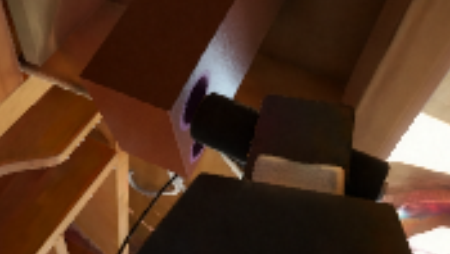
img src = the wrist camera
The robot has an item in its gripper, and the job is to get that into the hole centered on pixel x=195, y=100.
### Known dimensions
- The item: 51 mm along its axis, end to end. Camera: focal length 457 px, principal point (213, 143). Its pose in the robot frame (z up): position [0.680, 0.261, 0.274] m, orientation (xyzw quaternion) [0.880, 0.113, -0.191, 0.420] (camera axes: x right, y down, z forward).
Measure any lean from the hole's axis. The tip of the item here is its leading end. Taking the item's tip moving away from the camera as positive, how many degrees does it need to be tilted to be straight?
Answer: -6°

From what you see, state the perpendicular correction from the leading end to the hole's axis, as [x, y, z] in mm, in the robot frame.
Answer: [0.0, -4.2, -7.9]

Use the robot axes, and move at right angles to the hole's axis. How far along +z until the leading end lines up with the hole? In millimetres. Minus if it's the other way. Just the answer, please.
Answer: -7.9

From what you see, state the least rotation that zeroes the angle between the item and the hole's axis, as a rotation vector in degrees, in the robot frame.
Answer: [0, 4, -4]

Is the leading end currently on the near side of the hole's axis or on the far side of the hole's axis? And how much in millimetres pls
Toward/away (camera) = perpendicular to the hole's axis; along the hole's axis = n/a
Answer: Hard to tell from this view: somewhere between 10.0 mm to the near side and 1.0 mm to the far side. A closer look or another angle would help.

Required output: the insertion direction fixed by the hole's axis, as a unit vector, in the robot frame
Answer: [-1.00, 0.00, 0.00]

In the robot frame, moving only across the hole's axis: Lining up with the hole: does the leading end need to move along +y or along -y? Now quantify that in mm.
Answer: 4.2 mm -y

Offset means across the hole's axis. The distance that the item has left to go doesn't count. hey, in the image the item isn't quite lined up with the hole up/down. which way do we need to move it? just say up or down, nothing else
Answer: up

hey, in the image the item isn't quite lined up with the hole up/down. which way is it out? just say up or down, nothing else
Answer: down

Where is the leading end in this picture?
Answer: (201, 114)

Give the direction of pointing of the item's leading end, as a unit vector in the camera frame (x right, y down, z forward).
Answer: [-0.87, -0.36, 0.34]

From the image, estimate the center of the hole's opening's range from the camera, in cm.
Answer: 13.4 cm

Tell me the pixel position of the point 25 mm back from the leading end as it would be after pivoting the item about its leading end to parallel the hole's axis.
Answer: (287, 148)

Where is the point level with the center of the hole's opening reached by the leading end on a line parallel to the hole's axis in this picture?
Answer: (183, 107)
